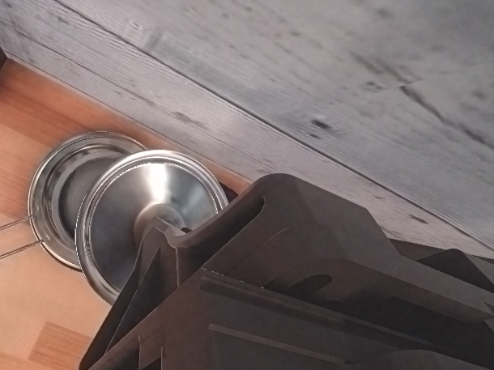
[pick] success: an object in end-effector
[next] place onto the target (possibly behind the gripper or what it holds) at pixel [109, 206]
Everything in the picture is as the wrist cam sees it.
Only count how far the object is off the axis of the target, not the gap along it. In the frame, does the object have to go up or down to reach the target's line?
It has to go up in the frame.

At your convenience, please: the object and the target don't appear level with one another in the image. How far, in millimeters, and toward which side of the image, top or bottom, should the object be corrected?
Toward the top, 13.9 mm

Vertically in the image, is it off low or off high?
Low

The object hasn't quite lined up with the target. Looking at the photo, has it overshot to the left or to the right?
It has overshot to the right.

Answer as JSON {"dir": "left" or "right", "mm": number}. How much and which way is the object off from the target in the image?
{"dir": "right", "mm": 28.0}
